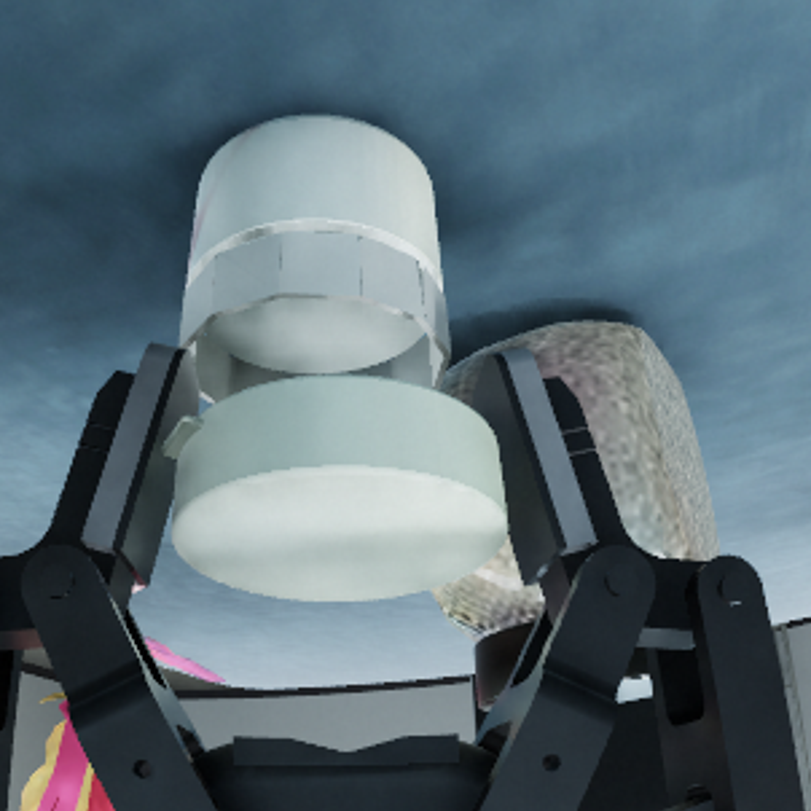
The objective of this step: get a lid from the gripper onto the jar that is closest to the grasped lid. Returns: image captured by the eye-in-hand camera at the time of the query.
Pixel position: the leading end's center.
(338, 462)

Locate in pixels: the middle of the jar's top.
(314, 371)

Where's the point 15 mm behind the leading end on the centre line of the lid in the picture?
(339, 544)

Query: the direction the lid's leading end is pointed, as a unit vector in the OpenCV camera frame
[-0.05, -0.79, 0.61]

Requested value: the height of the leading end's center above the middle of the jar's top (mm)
22.2 mm

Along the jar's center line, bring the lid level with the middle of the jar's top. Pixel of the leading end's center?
(336, 350)

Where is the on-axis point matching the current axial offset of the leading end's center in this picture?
(314, 480)

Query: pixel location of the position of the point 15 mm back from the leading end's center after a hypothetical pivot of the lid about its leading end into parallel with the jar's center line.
(340, 547)

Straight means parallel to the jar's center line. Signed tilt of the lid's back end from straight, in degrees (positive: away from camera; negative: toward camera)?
-5°

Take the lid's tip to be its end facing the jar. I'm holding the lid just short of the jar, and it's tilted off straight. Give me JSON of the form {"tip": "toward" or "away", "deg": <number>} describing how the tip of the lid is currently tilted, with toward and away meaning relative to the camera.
{"tip": "away", "deg": 5}

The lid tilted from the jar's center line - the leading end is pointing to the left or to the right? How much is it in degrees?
0°

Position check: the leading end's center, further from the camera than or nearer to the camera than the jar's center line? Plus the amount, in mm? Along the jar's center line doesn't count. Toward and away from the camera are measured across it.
nearer, 7.8 mm
